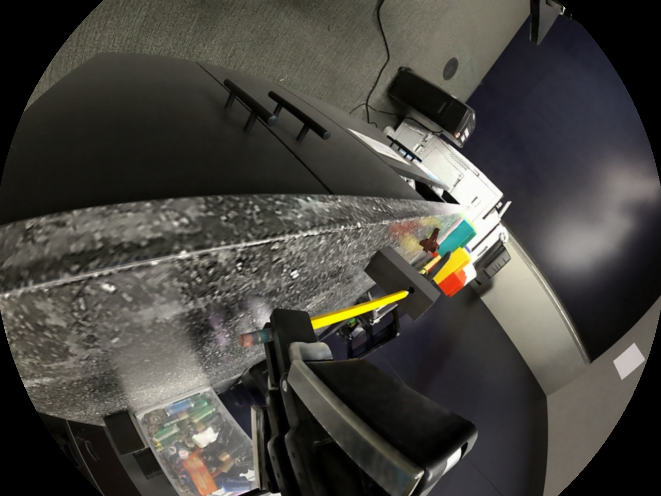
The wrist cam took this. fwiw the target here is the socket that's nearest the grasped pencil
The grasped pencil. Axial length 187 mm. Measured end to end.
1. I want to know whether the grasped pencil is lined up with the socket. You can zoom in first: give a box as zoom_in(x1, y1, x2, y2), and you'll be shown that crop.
zoom_in(350, 230, 450, 330)
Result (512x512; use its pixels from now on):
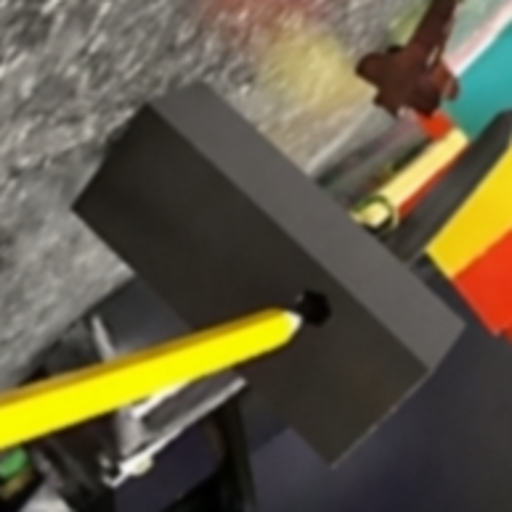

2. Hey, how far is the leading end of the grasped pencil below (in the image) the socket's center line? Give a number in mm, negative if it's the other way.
1.4

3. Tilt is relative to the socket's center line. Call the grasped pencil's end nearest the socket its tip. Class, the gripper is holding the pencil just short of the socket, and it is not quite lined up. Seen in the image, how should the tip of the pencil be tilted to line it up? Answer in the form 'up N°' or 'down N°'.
up 9.3°

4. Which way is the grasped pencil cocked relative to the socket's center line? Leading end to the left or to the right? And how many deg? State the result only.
Right, 4.3 deg

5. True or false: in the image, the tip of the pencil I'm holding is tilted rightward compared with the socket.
True
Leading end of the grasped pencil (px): (297, 318)
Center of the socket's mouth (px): (313, 308)
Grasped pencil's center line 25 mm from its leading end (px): (245, 338)
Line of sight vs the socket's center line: 28.1 deg
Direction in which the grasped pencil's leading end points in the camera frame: [0.69, 0.01, 0.73]
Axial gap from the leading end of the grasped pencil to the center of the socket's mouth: 4.2 mm
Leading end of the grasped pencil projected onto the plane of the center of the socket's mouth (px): (304, 312)
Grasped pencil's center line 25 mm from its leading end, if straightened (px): (251, 359)
